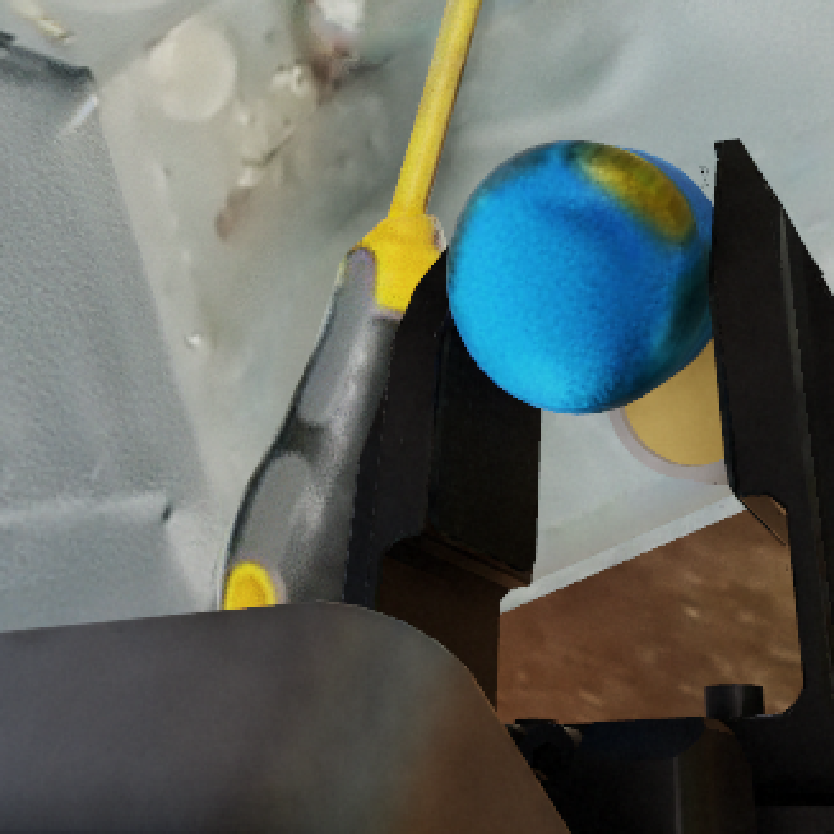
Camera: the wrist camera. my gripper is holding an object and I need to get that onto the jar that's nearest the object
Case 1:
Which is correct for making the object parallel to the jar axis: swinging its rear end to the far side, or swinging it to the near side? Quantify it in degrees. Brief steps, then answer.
If it were straight, the object would be seen about 21° from end-on
It's seen about 18° from end-on
Its rear end leans 21 - 18 = 3° to the near side, so its leading end points to the far side
=> Far side, 3°

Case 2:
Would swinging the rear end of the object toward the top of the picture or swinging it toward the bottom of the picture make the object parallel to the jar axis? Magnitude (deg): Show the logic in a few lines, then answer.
Leading end at [611, 269]
10 mm back along its center line: [587, 274]
If it were straight, that would be at [584, 261]
The difference has a component of 12.6 px toward the bottom of the picture
At about 7.85 px/mm, that's 12.6 / 7.85 = 1.6 mm
Its rear end leans asin(1.6 / 10) = 9° that way, so its leading end points toward the top of the picture
=> Up, 9°

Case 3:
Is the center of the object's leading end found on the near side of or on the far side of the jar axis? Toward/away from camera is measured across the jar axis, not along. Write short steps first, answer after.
Leading end at [611, 269], jar at [687, 389]
Gap along the axis ≈ 20.3 mm
Pushed straight on, it lands at [655, 283]
Its miss has a component of 45.7 px to the far side
Scale that way ≈ 6.26 px/mm
Offset = 45.7 / 6.26 = 7.3 mm
=> Far side

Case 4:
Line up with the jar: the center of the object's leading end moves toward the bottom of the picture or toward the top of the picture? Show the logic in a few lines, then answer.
Leading end at [611, 269], jar at [687, 389]
Gap along the axis ≈ 20.3 mm
Pushed straight on, it lands at [655, 283]
Its miss has a component of 101.2 px toward the top of the picture
Scale that way ≈ 6.49 px/mm
Offset = 101.2 / 6.49 = 15.6 mm
=> Down

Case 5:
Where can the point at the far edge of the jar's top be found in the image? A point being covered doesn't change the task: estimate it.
[604, 376]

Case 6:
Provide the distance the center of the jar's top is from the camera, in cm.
14.9 cm

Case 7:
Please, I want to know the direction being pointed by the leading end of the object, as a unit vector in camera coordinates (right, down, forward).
[0.35, -0.07, 0.94]

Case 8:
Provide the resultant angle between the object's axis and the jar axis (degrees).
10°
